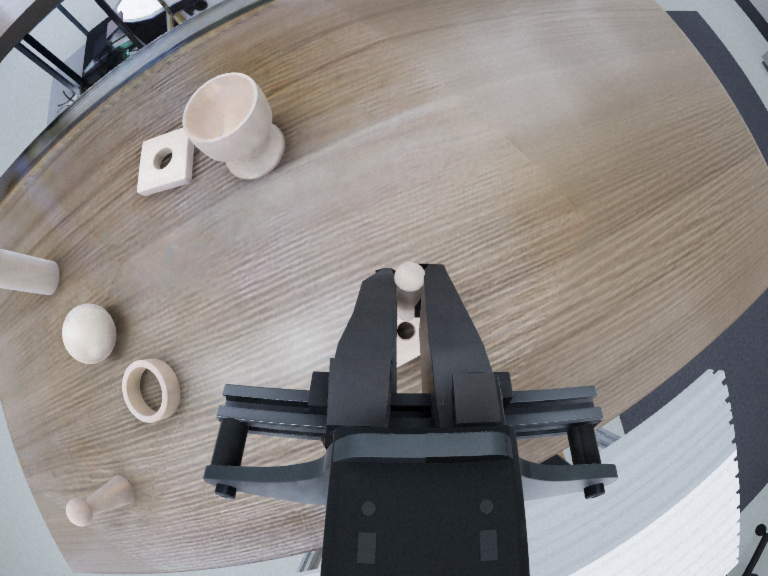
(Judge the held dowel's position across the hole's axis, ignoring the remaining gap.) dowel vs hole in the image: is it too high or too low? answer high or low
high

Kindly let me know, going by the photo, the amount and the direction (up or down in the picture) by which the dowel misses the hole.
Up, 9 mm

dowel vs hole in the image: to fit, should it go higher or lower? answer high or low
low

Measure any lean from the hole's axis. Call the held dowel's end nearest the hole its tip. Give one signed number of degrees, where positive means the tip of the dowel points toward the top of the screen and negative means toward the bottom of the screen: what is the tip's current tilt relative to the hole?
-9.2

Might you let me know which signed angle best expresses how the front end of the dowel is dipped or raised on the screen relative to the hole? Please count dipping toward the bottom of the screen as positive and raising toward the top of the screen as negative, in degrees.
+9.2°

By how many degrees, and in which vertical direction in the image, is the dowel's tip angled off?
9.2° down
